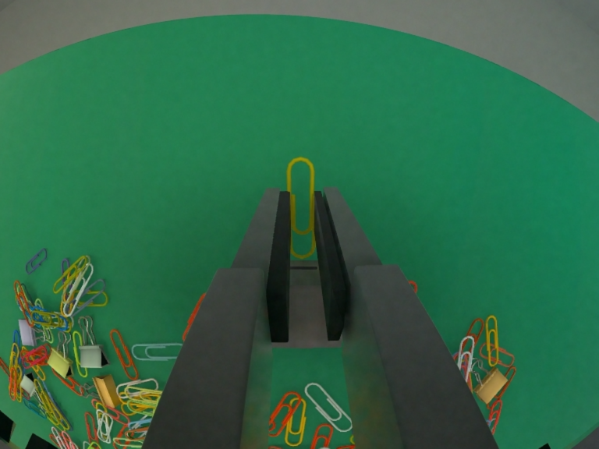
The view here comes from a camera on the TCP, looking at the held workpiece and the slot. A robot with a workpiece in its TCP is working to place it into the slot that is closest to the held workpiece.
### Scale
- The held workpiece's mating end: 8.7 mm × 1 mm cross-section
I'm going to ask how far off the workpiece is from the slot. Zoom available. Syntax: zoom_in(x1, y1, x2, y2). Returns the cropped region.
zoom_in(230, 170, 380, 320)
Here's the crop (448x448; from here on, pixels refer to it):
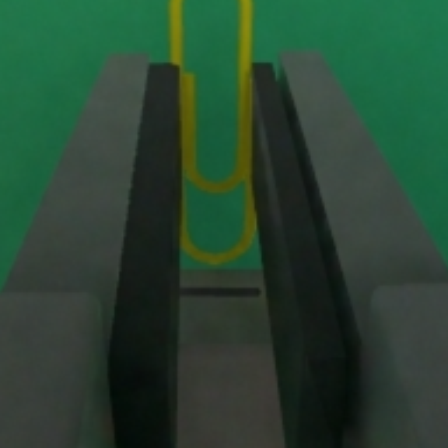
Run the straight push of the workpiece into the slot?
Not yet. Shift the workpiece 2.8 mm nearer to the camera. Then push it straight in.
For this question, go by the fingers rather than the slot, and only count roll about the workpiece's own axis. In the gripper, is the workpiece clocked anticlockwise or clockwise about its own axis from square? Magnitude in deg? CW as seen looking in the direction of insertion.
Clockwise, 2°
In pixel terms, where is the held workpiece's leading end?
[214, 264]
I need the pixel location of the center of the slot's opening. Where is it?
[217, 291]
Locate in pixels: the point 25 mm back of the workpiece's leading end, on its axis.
[215, 40]
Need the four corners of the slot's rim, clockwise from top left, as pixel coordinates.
[173, 287], [260, 287], [261, 296], [173, 295]
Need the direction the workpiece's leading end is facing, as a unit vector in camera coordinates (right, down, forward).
[0.00, 0.91, 0.41]
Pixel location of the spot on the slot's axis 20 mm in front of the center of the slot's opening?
[220, 115]
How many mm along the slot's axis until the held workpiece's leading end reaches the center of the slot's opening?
1.8 mm
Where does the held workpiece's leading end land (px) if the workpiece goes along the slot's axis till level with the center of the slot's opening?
[214, 278]
